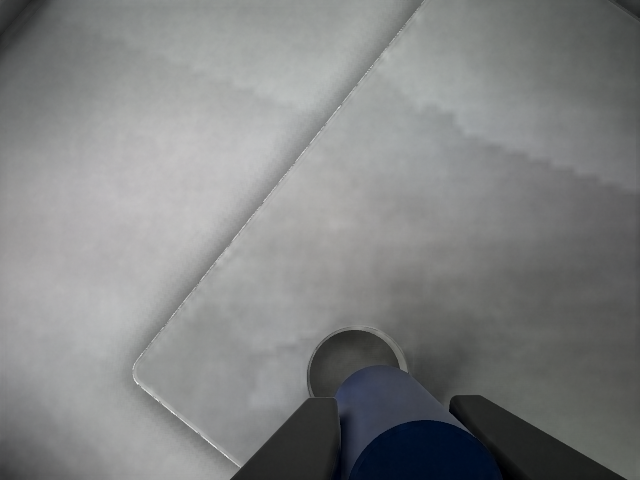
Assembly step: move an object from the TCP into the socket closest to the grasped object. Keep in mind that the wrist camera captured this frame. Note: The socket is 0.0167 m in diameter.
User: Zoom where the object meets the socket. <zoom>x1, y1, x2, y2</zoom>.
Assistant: <zoom>250, 200, 530, 480</zoom>
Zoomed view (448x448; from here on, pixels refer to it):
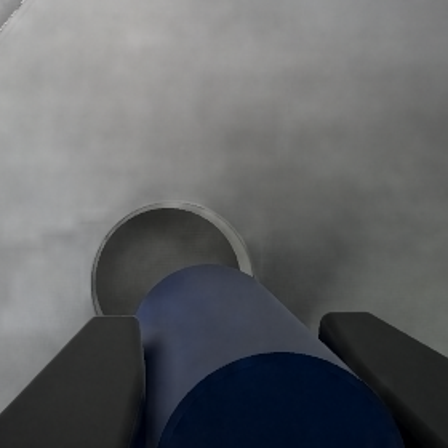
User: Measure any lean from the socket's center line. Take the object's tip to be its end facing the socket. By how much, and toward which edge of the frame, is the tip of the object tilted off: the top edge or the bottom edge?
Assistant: 6° toward the top edge
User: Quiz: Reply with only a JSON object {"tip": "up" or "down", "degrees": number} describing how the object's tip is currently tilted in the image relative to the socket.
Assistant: {"tip": "up", "degrees": 6}
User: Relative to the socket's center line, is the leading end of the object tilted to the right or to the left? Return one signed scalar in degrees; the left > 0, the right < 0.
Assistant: 1
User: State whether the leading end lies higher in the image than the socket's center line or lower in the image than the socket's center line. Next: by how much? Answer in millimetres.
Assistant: 5.9 mm lower
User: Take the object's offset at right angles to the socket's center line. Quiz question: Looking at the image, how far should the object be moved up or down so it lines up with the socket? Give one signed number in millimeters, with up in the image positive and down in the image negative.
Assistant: +5.9 mm
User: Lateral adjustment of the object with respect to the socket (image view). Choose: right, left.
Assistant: Left
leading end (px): (208, 343)
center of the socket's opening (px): (172, 283)
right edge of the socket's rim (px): (253, 283)
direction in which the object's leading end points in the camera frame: [-0.01, 0.05, 1.00]
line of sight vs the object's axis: 11 degrees
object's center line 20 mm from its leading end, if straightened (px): (224, 359)
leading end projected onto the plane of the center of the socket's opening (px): (207, 341)
